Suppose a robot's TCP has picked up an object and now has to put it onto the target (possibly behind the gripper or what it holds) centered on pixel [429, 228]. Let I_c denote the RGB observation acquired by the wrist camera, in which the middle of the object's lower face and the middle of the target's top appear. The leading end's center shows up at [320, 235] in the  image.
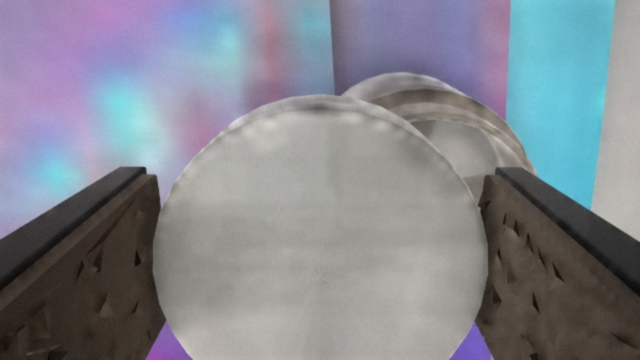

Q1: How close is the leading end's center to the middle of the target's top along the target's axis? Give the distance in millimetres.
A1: 9.6 mm
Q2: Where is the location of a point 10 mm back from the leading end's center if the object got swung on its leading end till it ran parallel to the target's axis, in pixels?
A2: [318, 262]
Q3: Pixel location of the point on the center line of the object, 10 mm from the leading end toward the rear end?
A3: [320, 261]
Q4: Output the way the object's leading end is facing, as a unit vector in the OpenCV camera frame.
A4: [0.01, -0.29, 0.96]
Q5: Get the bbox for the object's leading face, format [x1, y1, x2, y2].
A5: [179, 94, 462, 356]
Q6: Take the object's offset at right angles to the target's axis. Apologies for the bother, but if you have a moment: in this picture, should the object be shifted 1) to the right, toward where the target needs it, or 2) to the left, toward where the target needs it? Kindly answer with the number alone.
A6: 1
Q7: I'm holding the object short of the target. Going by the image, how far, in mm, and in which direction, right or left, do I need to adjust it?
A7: 19.8 mm, right
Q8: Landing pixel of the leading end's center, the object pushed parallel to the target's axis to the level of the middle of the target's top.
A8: [321, 215]
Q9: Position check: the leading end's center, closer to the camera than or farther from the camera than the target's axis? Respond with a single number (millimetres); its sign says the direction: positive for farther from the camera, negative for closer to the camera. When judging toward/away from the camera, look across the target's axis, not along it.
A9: -7.0
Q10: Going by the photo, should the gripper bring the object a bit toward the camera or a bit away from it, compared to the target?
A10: A bit away from the camera, 7.0 mm.
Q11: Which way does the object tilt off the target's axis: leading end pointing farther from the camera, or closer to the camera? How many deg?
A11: 1° farther
